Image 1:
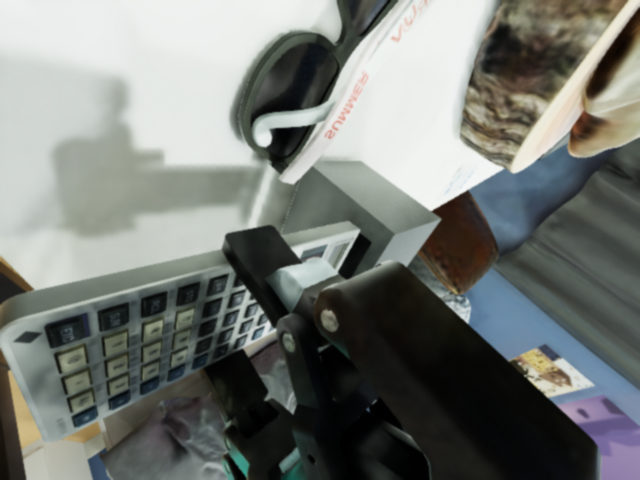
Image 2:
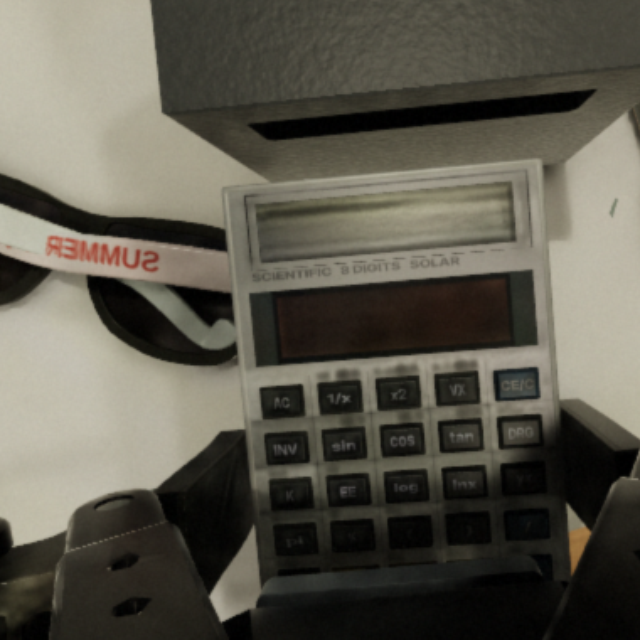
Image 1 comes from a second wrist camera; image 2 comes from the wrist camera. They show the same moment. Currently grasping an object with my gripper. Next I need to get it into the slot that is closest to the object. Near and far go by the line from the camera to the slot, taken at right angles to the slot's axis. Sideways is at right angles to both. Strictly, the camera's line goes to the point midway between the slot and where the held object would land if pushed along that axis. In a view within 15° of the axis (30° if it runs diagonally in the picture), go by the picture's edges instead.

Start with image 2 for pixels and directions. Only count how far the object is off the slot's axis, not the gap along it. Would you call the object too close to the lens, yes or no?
No

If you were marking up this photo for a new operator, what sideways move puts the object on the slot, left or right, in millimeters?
Right, 9.7 mm

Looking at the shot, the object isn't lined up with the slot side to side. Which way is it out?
Left
